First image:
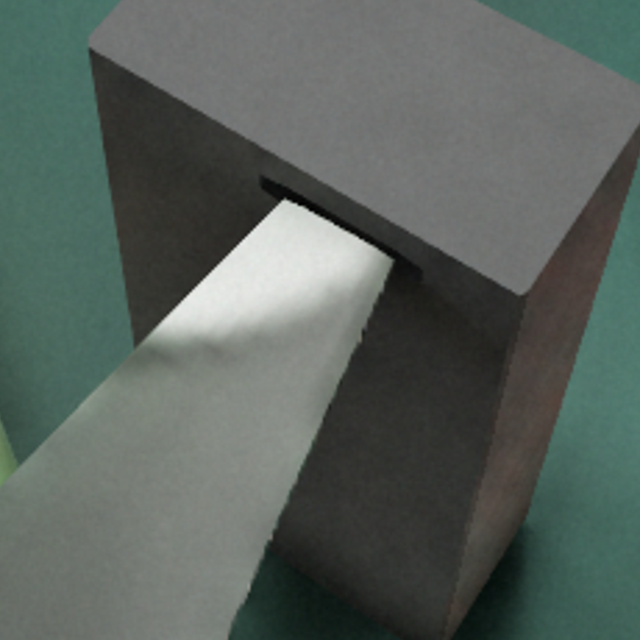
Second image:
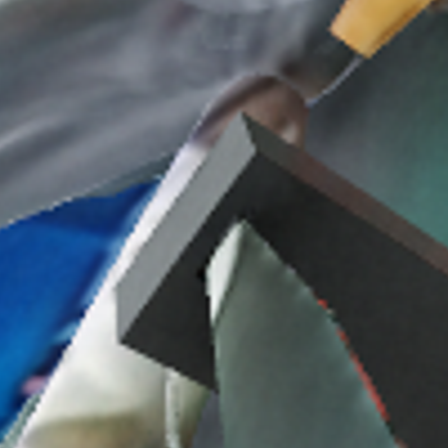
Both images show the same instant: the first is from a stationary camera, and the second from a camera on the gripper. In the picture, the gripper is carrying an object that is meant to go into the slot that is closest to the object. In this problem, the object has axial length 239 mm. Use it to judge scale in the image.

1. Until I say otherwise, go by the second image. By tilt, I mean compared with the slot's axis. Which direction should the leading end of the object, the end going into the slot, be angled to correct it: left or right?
right
